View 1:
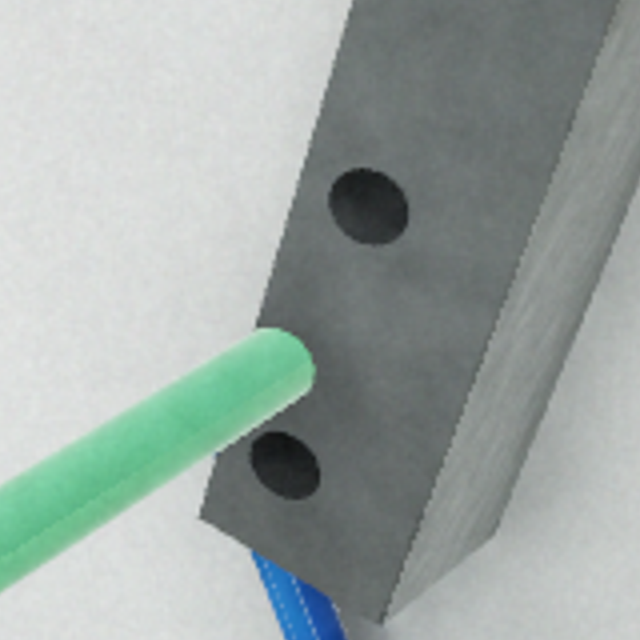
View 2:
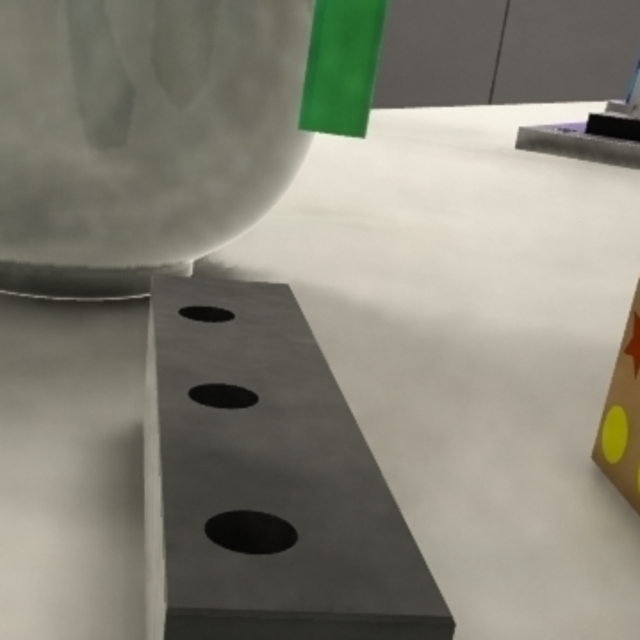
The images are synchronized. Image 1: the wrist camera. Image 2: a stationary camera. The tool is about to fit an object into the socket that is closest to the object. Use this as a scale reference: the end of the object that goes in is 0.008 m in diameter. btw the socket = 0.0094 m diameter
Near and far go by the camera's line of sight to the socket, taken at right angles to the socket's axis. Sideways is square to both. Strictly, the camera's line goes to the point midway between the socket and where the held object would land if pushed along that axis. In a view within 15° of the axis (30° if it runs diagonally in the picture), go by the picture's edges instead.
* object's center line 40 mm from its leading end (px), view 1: [57, 502]
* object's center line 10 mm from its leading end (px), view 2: [345, 41]
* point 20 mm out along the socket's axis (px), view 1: [270, 265]
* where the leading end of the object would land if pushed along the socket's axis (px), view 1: [445, 256]
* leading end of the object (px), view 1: [275, 365]
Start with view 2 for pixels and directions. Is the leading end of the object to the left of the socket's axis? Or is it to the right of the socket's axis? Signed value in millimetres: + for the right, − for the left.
10
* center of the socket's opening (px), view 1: [368, 207]
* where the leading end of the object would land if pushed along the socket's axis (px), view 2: [297, 404]
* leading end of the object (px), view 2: [331, 133]
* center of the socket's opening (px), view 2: [223, 396]
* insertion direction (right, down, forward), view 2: [-0.09, 0.89, 0.45]
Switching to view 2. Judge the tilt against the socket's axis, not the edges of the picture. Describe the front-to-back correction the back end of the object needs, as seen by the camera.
Leaning toward the camera
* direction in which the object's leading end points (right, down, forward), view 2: [-0.13, 0.92, 0.37]
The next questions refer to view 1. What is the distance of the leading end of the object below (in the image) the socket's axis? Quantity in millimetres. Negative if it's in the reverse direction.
9
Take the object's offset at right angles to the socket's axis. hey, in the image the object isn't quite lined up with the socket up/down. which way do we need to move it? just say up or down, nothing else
up
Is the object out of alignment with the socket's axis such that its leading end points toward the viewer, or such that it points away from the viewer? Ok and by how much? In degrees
away, 5.2°
